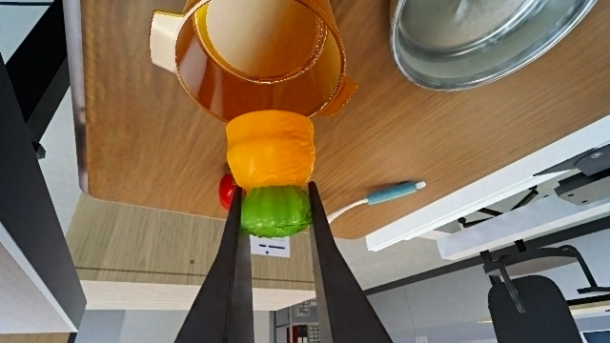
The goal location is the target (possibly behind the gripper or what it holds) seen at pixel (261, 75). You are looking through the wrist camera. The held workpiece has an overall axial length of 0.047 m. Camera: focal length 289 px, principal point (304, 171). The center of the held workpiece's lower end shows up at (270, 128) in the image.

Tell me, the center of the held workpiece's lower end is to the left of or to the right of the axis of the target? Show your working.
Leading end at (270, 128), target at (261, 75)
Gap along the axis ≈ 34.5 mm
Pushed straight in, it lands at (270, 75)
Its miss has a component of 8.9 px right
Scale that way ≈ 2.02 px/mm
Offset = 8.9 / 2.02 = 4.4 mm
Answer: right
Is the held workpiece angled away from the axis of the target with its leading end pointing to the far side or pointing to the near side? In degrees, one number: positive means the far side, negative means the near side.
-18
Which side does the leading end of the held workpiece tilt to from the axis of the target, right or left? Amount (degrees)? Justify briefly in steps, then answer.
Leading end at (270, 128)
30 mm back along its center line: (273, 195)
If it were straight, that would be at (270, 188)
The difference has a component of 3.7 px right
At about 2.54 px/mm, that's 3.7 / 2.54 = 1.5 mm
Its tail end leans asin(1.5 / 30) = 3° that way, so its leading end points left
Answer: left, 3°
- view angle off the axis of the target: 39°
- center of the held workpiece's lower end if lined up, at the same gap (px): (260, 127)
